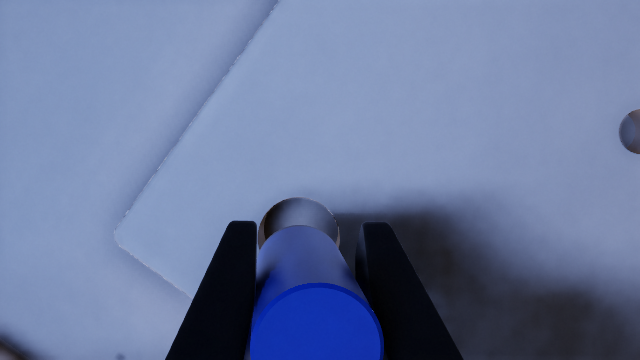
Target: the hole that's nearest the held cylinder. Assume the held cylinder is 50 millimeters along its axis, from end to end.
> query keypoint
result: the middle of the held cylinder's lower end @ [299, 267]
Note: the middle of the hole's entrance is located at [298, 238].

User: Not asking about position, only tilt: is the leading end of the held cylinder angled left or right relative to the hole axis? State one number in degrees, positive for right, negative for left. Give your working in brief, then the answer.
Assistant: Leading end at [299, 267]
30 mm back along its center line: [307, 307]
If it were straight, that would be at [291, 305]
The difference has a component of 16.3 px right
At about 6.82 px/mm, that's 16.3 / 6.82 = 2.4 mm
Its rear end leans asin(2.4 / 30) = 5° that way, so its leading end points left
So: -5

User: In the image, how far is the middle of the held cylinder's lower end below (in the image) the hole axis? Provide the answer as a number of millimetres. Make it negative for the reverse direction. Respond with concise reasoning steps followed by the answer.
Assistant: Leading end at [299, 267], hole at [298, 238]
Gap along the axis ≈ 14.4 mm
Pushed straight in, it lands at [301, 254]
Its miss has a component of 15.9 px down in the image
Scale that way ≈ 4.79 px/mm
Offset = 15.9 / 4.79 = 3.3 mm
So: +3.3

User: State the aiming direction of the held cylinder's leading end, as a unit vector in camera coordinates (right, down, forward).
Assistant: [-0.07, -0.08, 0.99]
